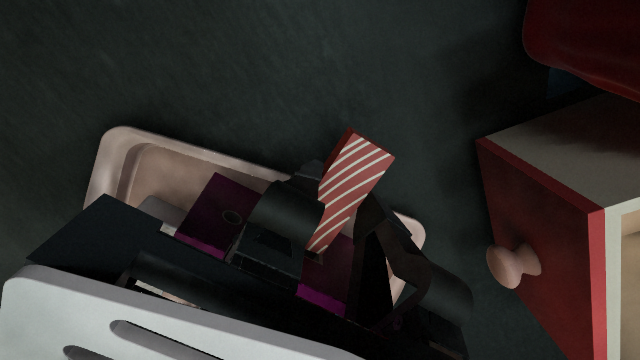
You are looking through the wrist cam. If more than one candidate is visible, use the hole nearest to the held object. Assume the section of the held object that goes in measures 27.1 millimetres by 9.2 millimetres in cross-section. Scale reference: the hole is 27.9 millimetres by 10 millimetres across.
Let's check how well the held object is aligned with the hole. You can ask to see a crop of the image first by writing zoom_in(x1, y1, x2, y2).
zoom_in(250, 100, 450, 300)
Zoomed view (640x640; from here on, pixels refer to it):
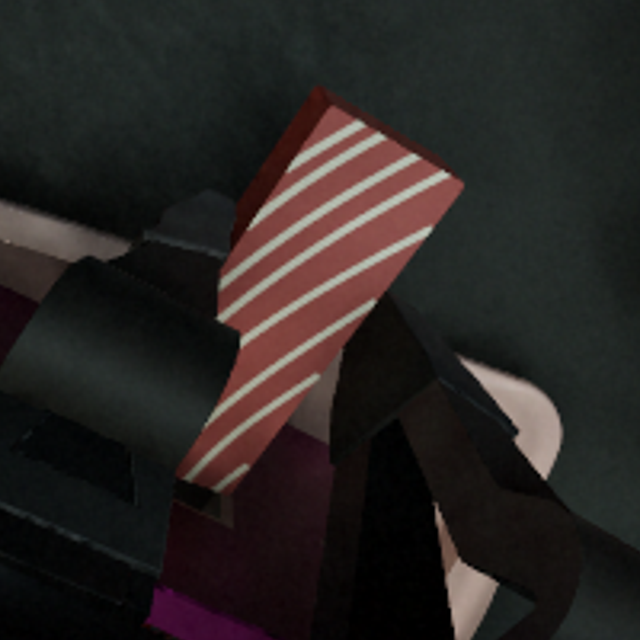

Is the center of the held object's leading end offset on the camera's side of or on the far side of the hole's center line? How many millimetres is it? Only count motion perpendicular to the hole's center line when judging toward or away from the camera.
0.8 mm to the far side

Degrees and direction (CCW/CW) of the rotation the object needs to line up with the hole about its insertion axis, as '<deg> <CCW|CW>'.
9 CW

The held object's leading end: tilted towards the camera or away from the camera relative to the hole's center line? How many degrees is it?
0°

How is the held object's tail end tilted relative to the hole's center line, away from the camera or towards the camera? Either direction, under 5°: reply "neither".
neither

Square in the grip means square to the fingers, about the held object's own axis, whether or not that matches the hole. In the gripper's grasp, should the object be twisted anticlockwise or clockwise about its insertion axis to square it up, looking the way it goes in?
Clockwise

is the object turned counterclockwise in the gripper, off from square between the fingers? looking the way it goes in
yes

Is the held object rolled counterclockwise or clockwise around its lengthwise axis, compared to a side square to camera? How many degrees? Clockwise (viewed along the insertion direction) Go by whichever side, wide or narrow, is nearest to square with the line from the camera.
28° counterclockwise

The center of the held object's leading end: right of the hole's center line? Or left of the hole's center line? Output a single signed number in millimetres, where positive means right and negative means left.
-0.4

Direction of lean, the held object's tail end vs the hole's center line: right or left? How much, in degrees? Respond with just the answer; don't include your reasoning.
1° right
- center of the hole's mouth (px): [154, 472]
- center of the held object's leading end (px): [162, 457]
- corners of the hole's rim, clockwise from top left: [89, 425], [220, 486], [221, 520], [84, 458]
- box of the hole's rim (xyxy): [84, 425, 221, 520]
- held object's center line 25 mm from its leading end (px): [234, 356]
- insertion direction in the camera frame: [-0.51, 0.79, 0.35]
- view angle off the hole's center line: 58°
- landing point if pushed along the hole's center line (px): [154, 469]
